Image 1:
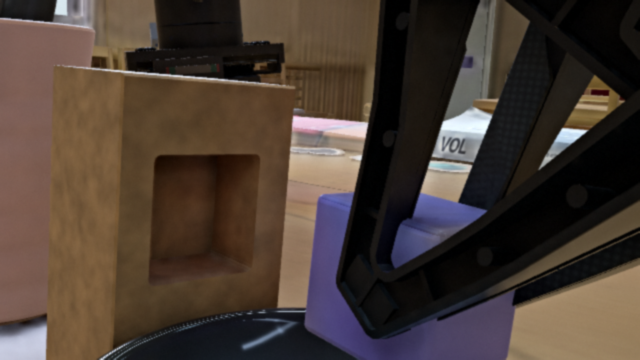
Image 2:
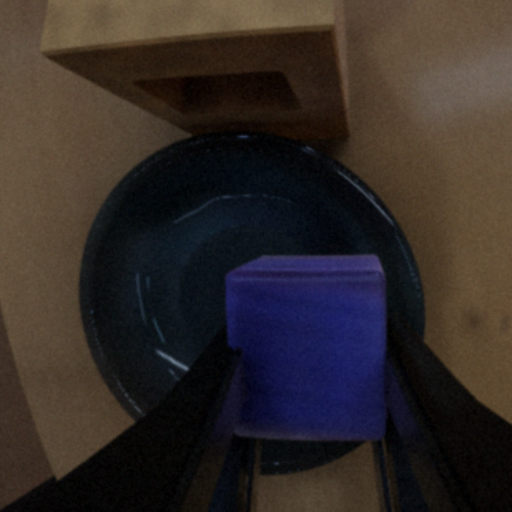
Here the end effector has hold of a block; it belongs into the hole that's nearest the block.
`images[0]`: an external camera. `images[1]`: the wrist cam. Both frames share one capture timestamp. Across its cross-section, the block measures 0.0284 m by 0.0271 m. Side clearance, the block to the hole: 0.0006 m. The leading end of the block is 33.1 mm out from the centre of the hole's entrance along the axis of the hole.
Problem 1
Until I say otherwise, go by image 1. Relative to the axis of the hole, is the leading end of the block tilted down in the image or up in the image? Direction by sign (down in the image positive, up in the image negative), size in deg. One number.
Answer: -1
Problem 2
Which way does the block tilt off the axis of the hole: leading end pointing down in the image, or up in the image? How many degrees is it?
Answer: up, 1 degree
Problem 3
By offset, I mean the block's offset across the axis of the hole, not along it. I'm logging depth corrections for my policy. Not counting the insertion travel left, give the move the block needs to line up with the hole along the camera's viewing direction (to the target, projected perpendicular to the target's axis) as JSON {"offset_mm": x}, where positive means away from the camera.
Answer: {"offset_mm": -16.2}
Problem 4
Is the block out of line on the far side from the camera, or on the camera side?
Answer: On the far side from the camera, 16.2 mm.
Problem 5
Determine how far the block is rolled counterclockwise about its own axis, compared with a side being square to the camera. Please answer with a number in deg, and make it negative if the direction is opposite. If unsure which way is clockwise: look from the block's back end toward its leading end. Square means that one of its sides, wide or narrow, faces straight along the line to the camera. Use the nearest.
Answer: 21
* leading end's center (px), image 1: [356, 255]
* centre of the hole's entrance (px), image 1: [207, 217]
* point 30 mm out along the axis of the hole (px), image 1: [287, 249]
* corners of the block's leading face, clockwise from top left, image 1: [314, 192], [406, 187], [390, 308], [300, 329]
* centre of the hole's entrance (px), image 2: [224, 96]
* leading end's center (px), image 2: [311, 262]
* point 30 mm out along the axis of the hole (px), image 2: [224, 247]
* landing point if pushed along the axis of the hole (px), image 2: [307, 95]
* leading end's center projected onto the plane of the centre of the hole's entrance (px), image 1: [263, 221]
